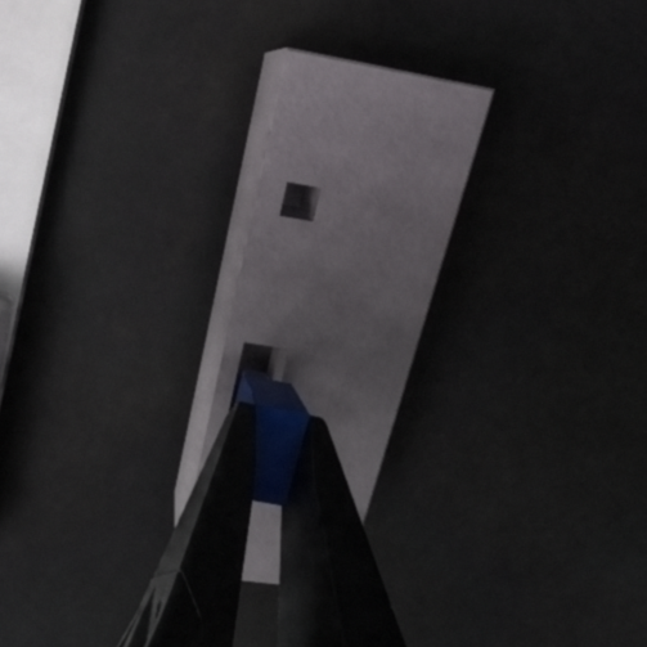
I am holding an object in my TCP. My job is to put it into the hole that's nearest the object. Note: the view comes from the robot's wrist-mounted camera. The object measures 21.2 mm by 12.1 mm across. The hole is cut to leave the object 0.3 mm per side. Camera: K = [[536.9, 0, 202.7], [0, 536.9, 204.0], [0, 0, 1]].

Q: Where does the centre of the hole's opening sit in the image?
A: (258, 380)

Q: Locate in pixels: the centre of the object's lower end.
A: (250, 401)

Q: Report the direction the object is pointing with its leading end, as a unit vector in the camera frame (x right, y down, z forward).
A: [-0.09, -0.07, 0.99]

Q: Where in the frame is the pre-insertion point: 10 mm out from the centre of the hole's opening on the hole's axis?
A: (264, 402)

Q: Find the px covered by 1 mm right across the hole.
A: 3.6

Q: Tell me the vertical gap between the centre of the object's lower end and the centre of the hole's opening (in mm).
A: 8 mm

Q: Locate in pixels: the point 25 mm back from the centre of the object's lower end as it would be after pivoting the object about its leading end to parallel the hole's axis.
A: (266, 469)

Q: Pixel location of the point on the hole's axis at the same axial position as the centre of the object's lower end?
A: (263, 398)

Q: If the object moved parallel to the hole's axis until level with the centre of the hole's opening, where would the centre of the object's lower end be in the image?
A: (246, 384)

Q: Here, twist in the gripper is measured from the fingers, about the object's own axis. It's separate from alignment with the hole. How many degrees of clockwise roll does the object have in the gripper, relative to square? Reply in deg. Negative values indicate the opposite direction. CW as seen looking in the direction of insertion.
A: -1

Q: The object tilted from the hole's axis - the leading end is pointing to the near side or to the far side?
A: Far side

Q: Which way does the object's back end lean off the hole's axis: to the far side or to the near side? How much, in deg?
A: Near side, 9°

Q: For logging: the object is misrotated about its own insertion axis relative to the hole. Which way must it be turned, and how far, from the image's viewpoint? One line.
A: counterclockwise 3 degrees

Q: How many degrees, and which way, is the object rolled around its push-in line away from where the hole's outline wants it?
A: 3° clockwise.

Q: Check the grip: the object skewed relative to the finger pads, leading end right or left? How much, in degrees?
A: 0°

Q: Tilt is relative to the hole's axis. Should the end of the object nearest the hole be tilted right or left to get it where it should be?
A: right

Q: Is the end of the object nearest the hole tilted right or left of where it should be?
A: left

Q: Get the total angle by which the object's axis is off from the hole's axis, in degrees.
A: 10°

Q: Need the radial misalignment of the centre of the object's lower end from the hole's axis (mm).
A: 4 mm
